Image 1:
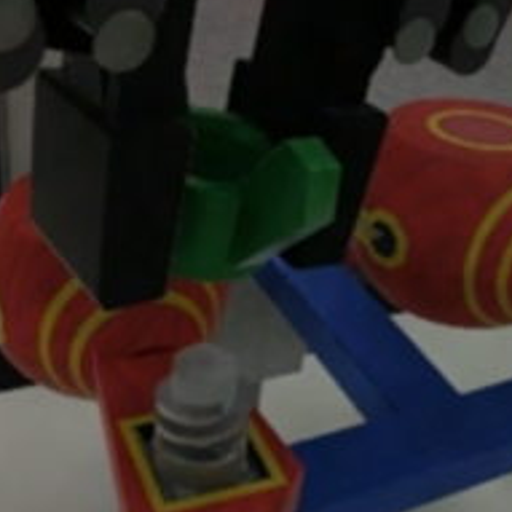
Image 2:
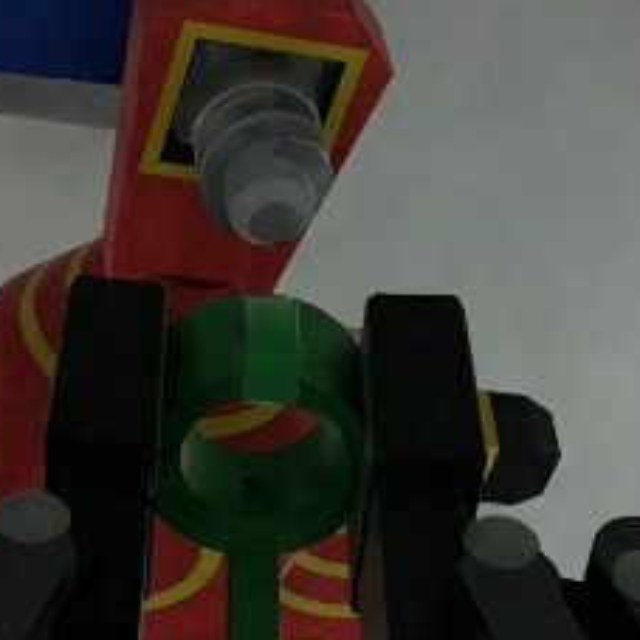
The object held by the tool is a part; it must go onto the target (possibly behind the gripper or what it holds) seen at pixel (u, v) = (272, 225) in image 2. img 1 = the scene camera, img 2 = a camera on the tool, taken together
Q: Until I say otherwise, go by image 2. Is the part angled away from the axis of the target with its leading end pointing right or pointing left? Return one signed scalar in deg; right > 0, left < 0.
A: 2
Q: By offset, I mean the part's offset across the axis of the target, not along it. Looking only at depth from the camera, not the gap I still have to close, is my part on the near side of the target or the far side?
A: It's on the far side.
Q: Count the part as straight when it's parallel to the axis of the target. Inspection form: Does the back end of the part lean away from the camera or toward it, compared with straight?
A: The back end leans 9° toward the camera.
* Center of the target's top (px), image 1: (205, 353)
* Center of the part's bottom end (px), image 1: (190, 233)
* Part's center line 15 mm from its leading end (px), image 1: (219, 111)
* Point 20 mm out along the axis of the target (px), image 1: (217, 186)
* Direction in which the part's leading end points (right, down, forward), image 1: [-0.23, 0.70, 0.68]
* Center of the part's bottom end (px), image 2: (253, 383)
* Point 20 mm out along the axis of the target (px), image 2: (297, 402)
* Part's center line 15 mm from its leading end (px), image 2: (259, 502)
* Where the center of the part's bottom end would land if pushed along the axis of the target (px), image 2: (242, 292)
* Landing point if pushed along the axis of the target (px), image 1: (186, 314)
